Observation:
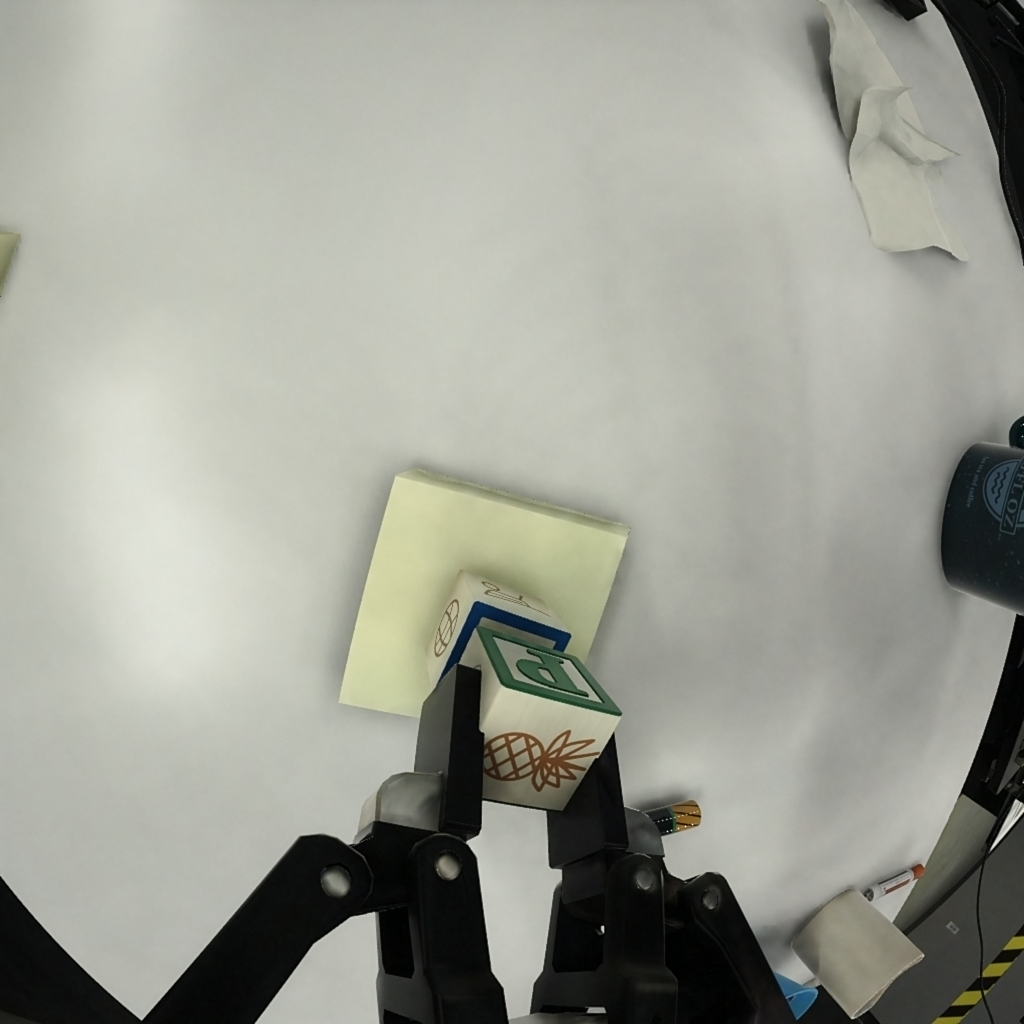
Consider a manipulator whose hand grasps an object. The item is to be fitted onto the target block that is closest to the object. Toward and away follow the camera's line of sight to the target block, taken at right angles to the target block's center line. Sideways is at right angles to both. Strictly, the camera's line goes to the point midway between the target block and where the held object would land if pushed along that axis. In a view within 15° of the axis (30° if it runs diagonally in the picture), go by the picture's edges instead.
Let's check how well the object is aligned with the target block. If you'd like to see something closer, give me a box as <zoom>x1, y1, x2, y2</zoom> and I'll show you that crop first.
<zoom>330, 550, 620, 840</zoom>
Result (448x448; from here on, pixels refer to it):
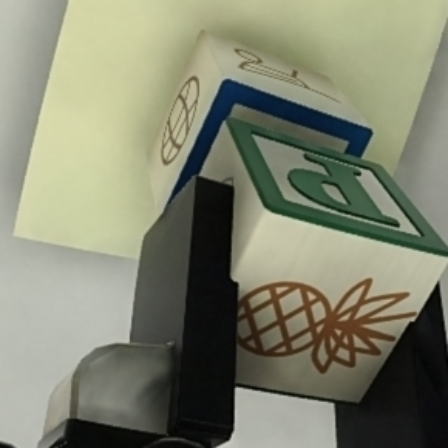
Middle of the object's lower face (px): (270, 215)
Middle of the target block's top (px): (268, 179)
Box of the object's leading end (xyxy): [157, 114, 382, 301]
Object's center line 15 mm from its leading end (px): (293, 263)
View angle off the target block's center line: 30.2°
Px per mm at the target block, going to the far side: 4.9
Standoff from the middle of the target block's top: 6.4 mm
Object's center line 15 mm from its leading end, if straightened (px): (292, 263)
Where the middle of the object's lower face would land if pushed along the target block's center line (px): (262, 197)
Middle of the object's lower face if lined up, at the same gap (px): (276, 196)

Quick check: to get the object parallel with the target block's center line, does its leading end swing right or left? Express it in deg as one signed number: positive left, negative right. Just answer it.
-0.4

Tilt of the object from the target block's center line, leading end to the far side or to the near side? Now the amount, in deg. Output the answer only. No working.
Near side, 0.5°

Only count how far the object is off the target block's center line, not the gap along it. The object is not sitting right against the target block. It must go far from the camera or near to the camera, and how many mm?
Near to the camera, by 3.0 mm.

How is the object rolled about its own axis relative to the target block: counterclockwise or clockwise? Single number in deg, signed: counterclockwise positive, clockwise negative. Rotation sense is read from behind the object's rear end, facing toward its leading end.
-0.1
